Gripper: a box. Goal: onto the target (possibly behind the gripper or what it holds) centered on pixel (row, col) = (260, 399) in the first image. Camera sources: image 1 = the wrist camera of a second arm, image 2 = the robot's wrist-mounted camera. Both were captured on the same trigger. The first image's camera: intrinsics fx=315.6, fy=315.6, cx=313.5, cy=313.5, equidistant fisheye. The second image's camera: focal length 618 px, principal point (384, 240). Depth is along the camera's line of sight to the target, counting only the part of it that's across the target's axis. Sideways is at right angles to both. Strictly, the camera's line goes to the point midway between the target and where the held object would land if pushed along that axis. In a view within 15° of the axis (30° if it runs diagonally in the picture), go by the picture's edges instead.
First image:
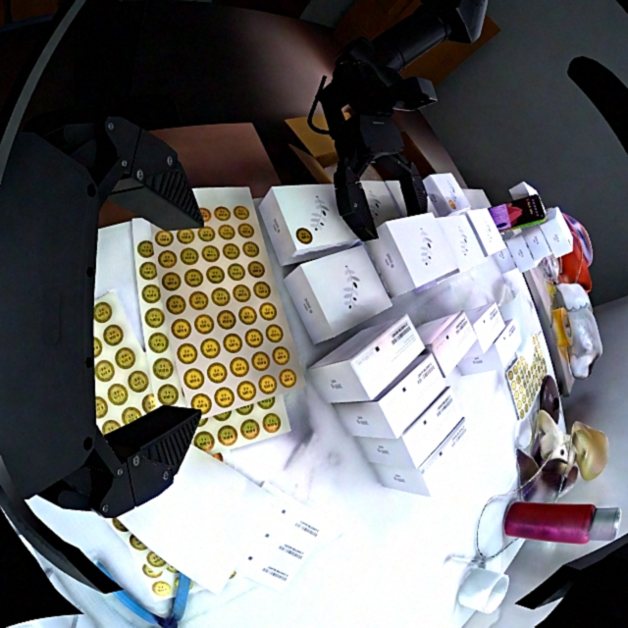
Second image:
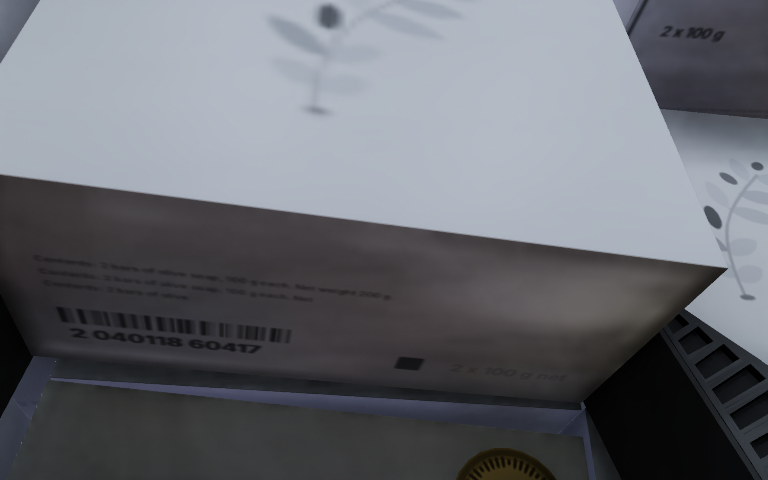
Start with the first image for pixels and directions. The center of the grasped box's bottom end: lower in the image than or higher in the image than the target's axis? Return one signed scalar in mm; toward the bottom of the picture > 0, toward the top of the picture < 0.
0.4

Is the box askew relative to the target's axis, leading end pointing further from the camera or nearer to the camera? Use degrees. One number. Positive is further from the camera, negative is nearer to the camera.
4

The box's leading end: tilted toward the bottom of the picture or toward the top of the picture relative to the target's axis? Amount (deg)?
up, 1 deg

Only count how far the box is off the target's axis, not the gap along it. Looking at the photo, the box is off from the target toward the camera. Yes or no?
No

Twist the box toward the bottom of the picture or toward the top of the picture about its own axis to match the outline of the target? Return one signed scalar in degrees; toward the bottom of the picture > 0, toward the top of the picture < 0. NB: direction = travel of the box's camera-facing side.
0
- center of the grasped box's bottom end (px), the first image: (402, 258)
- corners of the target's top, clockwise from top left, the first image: (361, 237), (407, 228), (431, 279), (390, 298)
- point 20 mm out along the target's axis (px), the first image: (409, 254)
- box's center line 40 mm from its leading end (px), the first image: (422, 248)
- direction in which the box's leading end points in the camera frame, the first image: [-0.44, 0.23, 0.87]
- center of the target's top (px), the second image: (339, 219)
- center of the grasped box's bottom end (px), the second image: (336, 205)
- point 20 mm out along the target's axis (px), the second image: (347, 159)
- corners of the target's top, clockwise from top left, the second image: (156, 75), (524, 117), (584, 412), (46, 379)
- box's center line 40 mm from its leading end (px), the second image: (368, 59)
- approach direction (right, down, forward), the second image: [-0.14, 0.60, 0.78]
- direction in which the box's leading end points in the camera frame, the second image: [-0.20, 0.61, 0.77]
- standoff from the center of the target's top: 4.6 mm
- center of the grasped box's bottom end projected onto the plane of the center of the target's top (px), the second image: (334, 218)
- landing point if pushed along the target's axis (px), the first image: (400, 260)
